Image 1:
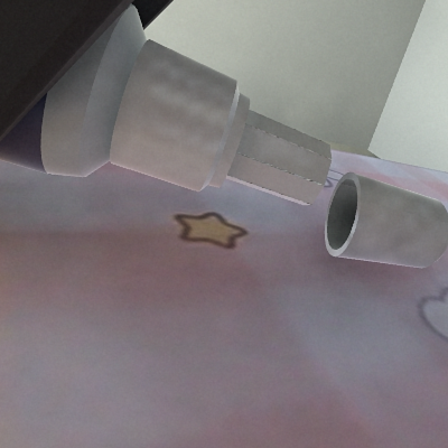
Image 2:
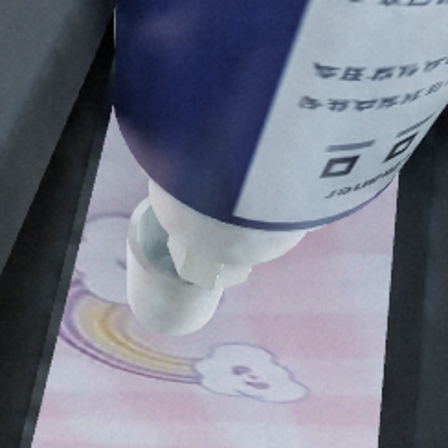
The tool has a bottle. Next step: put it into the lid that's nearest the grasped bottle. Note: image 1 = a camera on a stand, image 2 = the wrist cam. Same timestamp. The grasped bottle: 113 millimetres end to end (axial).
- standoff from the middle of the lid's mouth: 6.5 mm
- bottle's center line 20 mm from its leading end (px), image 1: [221, 137]
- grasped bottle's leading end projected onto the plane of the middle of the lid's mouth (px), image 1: [344, 182]
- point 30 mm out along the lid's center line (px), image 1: [191, 180]
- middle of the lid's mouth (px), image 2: [184, 234]

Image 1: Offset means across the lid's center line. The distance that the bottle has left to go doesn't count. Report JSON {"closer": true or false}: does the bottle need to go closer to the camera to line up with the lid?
{"closer": true}

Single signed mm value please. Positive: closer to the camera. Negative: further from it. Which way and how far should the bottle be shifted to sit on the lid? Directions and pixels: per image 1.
2.3
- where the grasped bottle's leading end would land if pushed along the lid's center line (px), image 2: [208, 267]

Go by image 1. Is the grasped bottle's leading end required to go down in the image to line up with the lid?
yes

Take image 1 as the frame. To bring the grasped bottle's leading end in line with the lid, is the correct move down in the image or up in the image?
down
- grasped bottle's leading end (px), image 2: [213, 247]
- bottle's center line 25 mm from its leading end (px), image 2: [238, 171]
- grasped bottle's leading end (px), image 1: [316, 175]
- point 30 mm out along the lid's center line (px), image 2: [206, 120]

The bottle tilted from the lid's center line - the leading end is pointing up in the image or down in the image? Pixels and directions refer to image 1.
down

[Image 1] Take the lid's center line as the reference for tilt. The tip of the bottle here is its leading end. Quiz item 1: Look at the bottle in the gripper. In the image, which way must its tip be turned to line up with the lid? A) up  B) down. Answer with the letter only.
A
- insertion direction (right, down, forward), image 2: [-0.12, 0.60, 0.79]
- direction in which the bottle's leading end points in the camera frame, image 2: [-0.12, 0.51, 0.85]
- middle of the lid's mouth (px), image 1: [341, 214]

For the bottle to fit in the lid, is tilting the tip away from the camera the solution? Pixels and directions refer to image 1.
No

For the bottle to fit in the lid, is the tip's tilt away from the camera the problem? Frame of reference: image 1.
Yes
